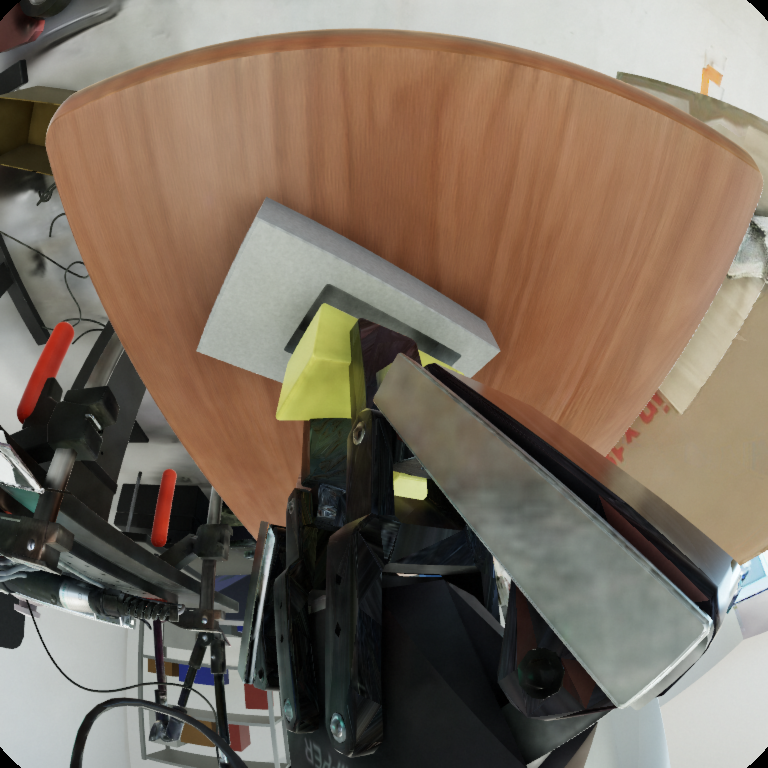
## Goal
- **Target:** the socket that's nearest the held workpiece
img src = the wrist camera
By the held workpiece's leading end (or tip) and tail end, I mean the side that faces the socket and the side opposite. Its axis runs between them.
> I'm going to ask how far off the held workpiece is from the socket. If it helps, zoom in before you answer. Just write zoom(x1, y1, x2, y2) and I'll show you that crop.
zoom(160, 180, 530, 550)
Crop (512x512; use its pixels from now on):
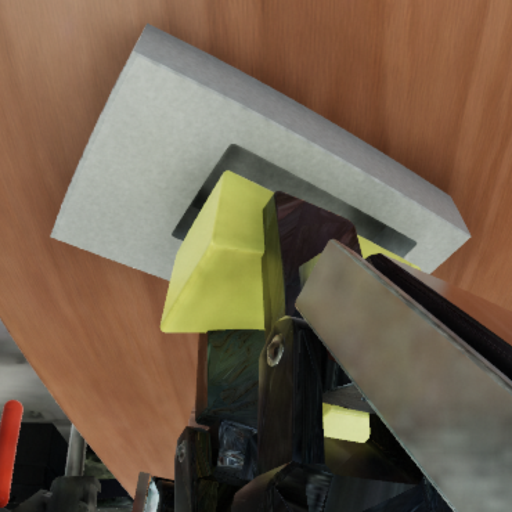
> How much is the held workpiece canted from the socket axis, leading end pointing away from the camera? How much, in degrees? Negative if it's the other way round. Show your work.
If it were straight, the held workpiece would be seen about 45° from end-on
It's seen about 42° from end-on
Its tail end leans 45 - 42 = 3° nearer to the camera, so its leading end points further from the camera
Answer: +3
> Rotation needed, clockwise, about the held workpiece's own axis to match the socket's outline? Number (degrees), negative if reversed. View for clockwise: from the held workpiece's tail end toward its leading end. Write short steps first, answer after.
Across its leading end, its midline runs from [198, 212] to [391, 297]
Matched to the socket, that would run from [201, 207] to [387, 300]
So it's rolled about 3° anticlockwise
Answer: +3
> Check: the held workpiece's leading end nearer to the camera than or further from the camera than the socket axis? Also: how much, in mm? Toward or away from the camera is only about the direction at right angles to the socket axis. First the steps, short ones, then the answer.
Leading end at [302, 257], socket at [301, 237]
Gap along the axis ≈ 8.8 mm
Pushed straight in, it lands at [299, 235]
Its miss has a component of 2.0 px nearer to the camera
Scale that way ≈ 2.7 px/mm
Offset = 2.0 / 2.7 = 0.7 mm
Answer: 0.7 mm nearer
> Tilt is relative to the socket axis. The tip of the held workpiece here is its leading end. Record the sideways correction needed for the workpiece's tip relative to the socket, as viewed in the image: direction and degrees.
Left, 5°
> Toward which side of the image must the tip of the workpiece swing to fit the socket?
Left
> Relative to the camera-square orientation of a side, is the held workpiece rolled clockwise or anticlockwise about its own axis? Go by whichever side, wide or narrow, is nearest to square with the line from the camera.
clockwise
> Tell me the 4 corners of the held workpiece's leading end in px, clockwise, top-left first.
[225, 166], [424, 264], [360, 326], [175, 251]
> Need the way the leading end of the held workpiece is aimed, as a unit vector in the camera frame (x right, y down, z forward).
[-0.04, -0.70, 0.71]
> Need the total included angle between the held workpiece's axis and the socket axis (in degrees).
6
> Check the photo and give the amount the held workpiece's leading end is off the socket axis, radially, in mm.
0.9
